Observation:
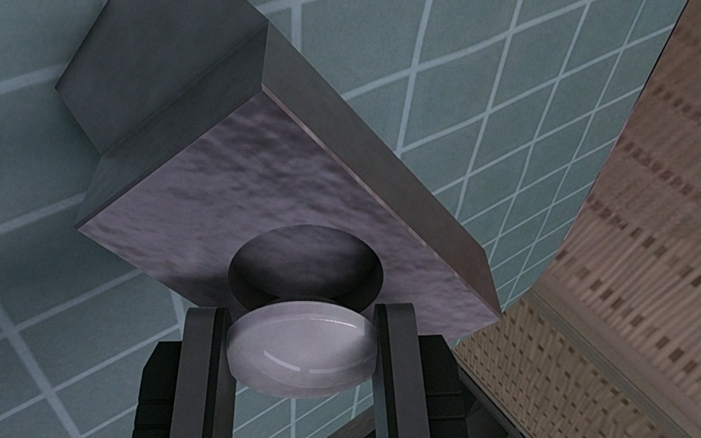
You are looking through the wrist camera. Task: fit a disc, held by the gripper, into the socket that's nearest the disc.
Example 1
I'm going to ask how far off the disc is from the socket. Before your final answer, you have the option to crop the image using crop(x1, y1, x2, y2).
crop(170, 120, 450, 400)
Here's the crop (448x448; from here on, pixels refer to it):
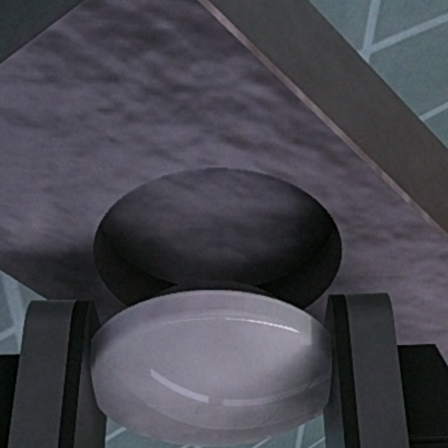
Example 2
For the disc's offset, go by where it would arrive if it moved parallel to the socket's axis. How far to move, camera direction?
5.8 mm toward the camera.
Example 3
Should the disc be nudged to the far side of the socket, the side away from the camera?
No
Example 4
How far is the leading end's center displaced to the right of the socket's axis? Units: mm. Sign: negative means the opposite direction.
-0.5
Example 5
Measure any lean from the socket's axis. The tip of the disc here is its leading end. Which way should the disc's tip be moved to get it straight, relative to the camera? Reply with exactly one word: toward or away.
away
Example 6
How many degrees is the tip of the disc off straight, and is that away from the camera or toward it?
3°, toward the camera
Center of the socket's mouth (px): (218, 256)
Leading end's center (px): (213, 327)
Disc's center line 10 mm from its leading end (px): (212, 401)
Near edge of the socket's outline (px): (220, 167)
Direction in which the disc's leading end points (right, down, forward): [-0.04, -0.72, 0.69]
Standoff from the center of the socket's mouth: 6.3 mm
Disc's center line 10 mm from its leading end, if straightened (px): (212, 398)
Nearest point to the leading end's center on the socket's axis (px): (218, 297)
